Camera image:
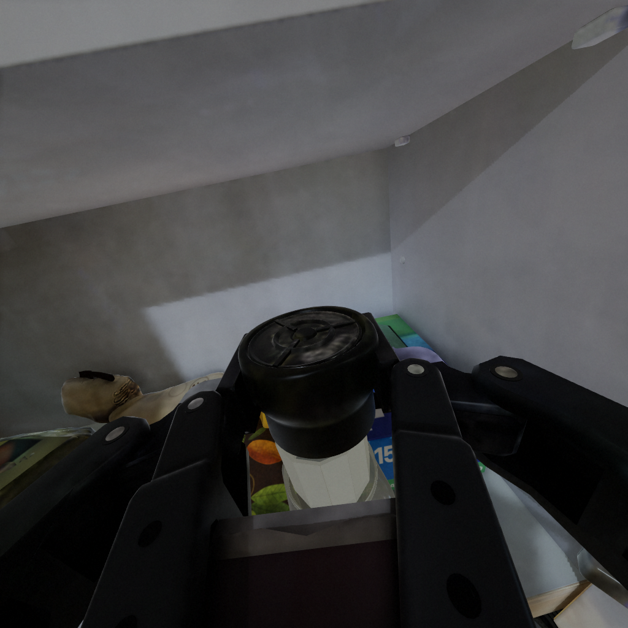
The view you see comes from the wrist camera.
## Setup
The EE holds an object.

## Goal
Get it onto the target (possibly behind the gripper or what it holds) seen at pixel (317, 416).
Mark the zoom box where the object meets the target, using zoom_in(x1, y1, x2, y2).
zoom_in(230, 280, 490, 540)
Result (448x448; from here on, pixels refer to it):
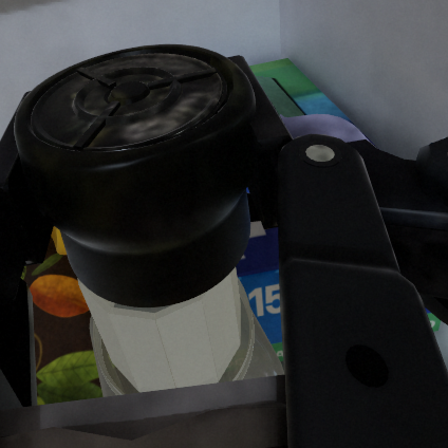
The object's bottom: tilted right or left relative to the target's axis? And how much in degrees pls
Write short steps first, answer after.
Bottom at (156, 221)
30 mm back along its center line: (134, 123)
If it were straight, that would be at (132, 128)
The difference has a component of 2.9 px right
At about 4.45 px/mm, that's 2.9 / 4.45 = 0.7 mm
Its tail end leans asin(0.7 / 30) = 1° that way, so its bottom points left
=> 1° left
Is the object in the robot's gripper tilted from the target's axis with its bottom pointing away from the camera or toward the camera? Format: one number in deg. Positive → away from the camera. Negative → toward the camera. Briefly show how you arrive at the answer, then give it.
Bottom at (156, 221)
30 mm back along its center line: (134, 123)
If it were straight, that would be at (132, 128)
The difference has a component of 4.7 px away from the camera
At about 2.61 px/mm, that's 4.7 / 2.61 = 1.8 mm
Its tail end leans asin(1.8 / 30) = 3° that way, so its bottom points toward the camera
=> -3
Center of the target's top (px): (150, 235)
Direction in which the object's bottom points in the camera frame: [0.18, 0.91, 0.38]
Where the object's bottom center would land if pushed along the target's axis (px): (159, 232)
